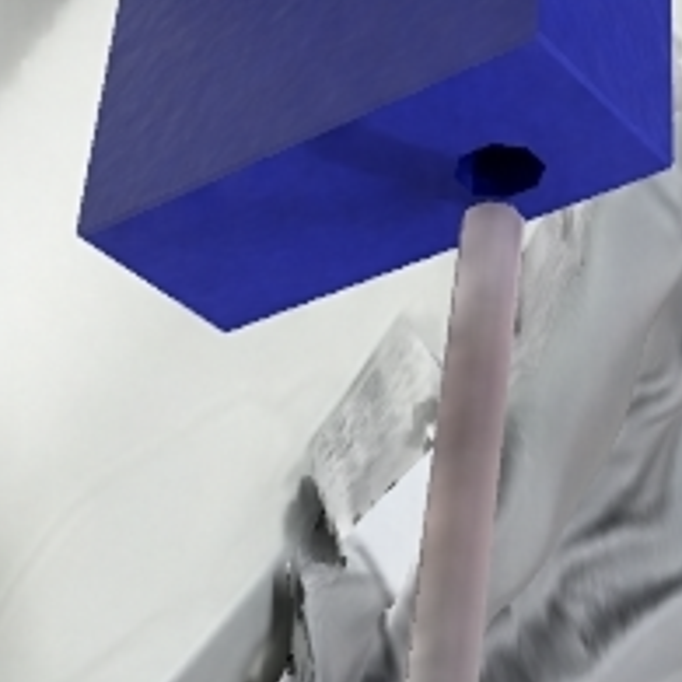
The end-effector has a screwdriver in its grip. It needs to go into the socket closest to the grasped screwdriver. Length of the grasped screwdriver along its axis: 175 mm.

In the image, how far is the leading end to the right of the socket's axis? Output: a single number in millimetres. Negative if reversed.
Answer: 0
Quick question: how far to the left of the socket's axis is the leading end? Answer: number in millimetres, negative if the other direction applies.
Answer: 0
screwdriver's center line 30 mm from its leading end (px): (445,576)
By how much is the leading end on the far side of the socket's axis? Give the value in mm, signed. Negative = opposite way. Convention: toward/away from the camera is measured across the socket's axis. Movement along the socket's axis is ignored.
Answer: +2
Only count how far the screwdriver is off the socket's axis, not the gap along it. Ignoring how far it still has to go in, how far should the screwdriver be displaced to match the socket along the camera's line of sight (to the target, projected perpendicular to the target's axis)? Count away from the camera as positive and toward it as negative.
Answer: -2 mm
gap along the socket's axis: 3 mm
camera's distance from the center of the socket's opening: 13.7 cm
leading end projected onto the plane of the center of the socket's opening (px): (494,189)
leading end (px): (492,221)
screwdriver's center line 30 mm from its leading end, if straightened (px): (475,595)
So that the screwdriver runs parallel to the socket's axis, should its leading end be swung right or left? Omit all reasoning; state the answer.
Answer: left
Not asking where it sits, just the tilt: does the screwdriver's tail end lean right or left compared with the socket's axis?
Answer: left
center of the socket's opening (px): (499,171)
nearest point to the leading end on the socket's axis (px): (497,204)
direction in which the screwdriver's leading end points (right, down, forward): [0.16, -0.81, 0.56]
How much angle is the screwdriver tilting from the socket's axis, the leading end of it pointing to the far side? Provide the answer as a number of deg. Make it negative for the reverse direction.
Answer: +5
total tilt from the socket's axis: 6°
